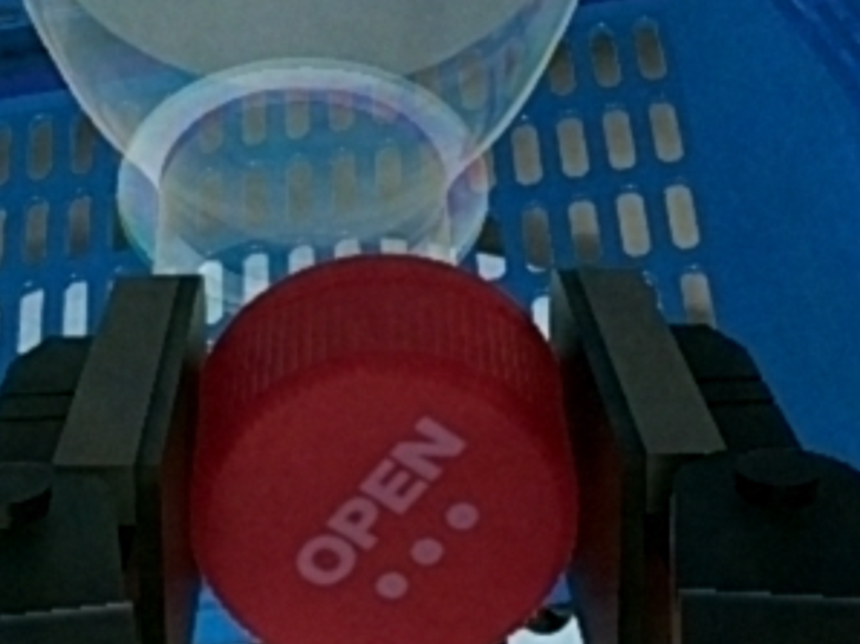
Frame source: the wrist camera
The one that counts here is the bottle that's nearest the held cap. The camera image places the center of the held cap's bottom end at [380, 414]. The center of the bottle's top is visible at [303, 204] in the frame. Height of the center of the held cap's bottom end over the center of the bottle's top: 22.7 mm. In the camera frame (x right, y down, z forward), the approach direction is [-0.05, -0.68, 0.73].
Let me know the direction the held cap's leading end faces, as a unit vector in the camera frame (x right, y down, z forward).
[-0.05, -0.39, 0.92]
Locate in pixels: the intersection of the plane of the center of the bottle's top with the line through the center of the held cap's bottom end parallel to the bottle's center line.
[372, 202]
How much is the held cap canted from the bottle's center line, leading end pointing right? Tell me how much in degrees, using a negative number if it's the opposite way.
+0.3
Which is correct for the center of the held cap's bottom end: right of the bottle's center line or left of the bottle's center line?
Right
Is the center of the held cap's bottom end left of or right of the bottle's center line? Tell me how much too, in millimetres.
6.0 mm right
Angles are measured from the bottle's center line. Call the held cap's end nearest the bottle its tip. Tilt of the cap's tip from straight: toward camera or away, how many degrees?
Away, 19.9°
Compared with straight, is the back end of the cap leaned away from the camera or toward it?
Toward the camera
